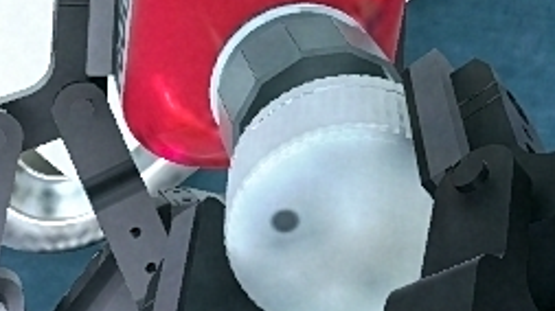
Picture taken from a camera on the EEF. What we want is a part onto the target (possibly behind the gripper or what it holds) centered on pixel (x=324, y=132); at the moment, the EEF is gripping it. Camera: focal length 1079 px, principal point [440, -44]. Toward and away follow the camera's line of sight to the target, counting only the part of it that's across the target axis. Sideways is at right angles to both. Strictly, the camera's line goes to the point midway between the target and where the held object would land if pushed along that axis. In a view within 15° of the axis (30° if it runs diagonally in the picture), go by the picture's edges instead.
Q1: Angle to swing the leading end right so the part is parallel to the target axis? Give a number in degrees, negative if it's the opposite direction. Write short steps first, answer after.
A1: Leading end at [348, 177]
10 mm back along its center line: [351, 210]
If it were straight, that would be at [365, 207]
The difference has a component of 13.7 px left
At about 6.12 px/mm, that's 13.7 / 6.12 = 2.2 mm
Its back end leans asin(2.2 / 10) = 13° that way, so its leading end points right
Answer: -13

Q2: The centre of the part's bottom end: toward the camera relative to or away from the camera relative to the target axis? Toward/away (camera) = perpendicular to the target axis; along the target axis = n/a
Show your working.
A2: Leading end at [348, 177], target at [324, 132]
Gap along the axis ≈ 13.3 mm
Pushed straight on, it lands at [327, 140]
Its miss has a component of 8.3 px away from the camera
Scale that way ≈ 4.56 px/mm
Offset = 8.3 / 4.56 = 1.8 mm
Answer: Away
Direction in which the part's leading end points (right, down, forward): [-0.13, -0.36, 0.92]
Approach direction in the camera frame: [-0.36, -0.33, 0.87]
